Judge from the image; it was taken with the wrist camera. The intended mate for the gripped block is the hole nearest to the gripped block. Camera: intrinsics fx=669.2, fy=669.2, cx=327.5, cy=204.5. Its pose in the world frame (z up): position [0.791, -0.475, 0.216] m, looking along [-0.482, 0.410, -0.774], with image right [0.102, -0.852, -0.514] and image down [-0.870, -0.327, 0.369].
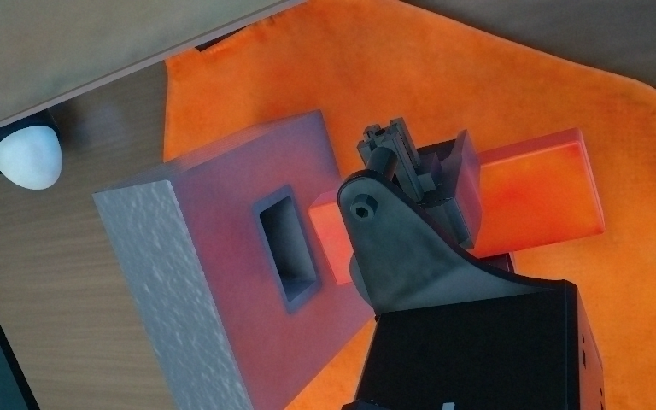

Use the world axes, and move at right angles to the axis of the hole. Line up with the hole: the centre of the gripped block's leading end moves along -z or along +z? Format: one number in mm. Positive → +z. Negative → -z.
2
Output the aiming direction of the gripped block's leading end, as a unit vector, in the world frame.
[-0.48, 0.85, 0.22]
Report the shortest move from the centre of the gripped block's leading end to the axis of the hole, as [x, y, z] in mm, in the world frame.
[-0.8, -0.4, 2.4]
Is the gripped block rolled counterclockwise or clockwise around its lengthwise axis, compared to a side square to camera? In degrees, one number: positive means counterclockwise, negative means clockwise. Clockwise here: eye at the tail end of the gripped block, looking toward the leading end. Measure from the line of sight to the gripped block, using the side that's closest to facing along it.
20
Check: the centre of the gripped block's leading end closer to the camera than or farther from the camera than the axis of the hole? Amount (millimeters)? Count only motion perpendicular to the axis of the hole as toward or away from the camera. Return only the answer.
2 mm farther
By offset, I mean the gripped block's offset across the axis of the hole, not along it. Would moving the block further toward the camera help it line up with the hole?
Yes
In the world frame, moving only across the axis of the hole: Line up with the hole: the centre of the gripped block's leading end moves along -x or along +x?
-x
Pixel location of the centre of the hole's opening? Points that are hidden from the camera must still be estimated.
(289, 248)
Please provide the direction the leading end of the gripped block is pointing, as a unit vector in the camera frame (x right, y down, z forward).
[-0.89, 0.22, 0.41]
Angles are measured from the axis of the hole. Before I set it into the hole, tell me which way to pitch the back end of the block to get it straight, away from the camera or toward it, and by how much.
Toward the camera by 11°
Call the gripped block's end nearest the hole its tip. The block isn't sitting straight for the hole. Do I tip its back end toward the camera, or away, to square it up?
Toward
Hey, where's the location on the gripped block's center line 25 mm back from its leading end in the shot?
(395, 224)
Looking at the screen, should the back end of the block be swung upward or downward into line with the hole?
downward
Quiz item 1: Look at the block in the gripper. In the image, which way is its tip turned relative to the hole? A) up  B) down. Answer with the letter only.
B
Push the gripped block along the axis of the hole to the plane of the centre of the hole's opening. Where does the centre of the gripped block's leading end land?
(292, 243)
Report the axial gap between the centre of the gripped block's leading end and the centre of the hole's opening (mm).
16
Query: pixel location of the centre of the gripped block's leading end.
(327, 239)
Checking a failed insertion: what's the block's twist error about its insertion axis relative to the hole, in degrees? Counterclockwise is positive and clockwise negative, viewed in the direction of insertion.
3°
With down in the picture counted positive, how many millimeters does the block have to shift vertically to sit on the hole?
2 mm
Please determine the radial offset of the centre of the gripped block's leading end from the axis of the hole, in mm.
3
